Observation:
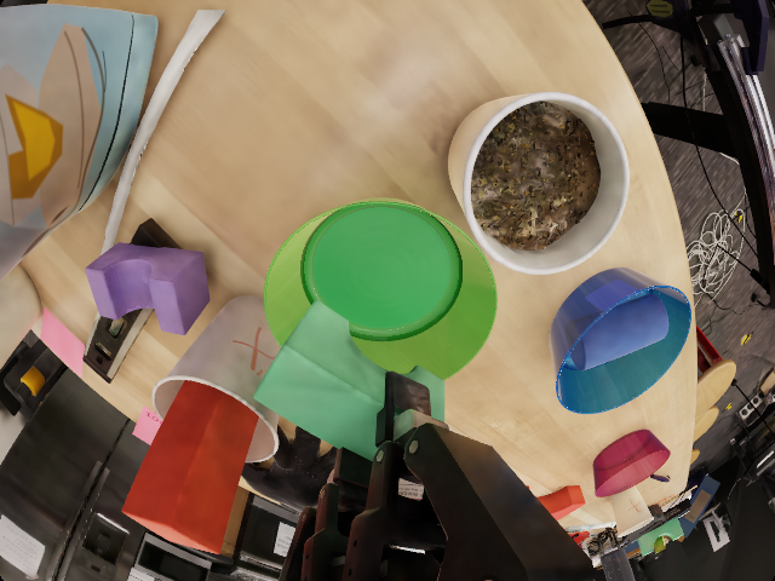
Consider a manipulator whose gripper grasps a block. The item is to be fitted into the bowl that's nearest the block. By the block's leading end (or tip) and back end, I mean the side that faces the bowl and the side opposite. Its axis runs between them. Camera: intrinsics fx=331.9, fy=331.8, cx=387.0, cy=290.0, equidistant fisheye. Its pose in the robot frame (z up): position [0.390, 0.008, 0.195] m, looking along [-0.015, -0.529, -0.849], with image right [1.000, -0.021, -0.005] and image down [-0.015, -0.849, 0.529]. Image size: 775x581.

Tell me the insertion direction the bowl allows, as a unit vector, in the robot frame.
[0.00, 0.00, -1.00]
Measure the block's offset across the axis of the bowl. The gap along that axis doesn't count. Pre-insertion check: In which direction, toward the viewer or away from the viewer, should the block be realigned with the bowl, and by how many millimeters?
Toward the viewer, 18 mm
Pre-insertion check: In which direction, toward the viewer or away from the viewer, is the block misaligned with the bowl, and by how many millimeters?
Away from the viewer, 18 mm
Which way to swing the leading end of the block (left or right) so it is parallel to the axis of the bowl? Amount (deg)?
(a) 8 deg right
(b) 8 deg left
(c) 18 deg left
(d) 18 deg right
b
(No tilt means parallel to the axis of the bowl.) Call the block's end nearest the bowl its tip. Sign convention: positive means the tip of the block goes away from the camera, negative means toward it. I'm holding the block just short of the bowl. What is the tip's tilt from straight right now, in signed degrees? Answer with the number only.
6
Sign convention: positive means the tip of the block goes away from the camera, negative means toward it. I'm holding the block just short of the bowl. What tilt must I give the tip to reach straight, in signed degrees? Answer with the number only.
-6
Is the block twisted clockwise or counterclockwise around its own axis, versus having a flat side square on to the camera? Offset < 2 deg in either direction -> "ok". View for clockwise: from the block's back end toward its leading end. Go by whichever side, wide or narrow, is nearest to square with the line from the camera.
clockwise
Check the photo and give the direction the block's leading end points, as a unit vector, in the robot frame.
[0.12, -0.12, -0.99]
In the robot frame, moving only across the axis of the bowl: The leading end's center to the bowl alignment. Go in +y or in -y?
+y
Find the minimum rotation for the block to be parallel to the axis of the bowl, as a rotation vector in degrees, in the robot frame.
[7, 7, 0]
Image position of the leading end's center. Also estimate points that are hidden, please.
x=363, y=366
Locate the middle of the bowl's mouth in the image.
x=379, y=318
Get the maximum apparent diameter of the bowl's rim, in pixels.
229 px
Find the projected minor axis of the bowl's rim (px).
189 px
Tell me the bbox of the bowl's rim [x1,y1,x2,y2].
[266, 204, 495, 394]
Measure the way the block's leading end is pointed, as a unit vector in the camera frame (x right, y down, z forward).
[0.13, -0.42, 0.90]
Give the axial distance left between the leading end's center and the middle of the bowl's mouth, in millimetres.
16 mm
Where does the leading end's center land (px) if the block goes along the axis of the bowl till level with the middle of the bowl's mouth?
x=365, y=344
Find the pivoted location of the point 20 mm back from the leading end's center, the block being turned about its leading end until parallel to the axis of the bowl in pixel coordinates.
x=360, y=397
